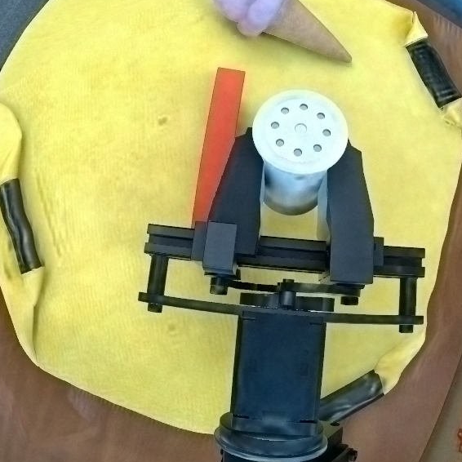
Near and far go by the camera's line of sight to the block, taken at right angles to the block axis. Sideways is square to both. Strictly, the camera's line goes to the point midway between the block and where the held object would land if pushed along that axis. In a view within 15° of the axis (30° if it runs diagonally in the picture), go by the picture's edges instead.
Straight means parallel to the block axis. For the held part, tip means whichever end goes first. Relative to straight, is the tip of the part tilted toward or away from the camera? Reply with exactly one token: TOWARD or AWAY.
TOWARD
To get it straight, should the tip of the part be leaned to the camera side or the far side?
Lean it 2° to the far side.
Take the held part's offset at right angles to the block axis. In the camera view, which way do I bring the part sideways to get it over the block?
To the left
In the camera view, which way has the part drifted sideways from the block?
To the right
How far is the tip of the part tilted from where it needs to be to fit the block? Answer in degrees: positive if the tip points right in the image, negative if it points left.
+12°
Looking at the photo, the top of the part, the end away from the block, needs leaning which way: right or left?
right
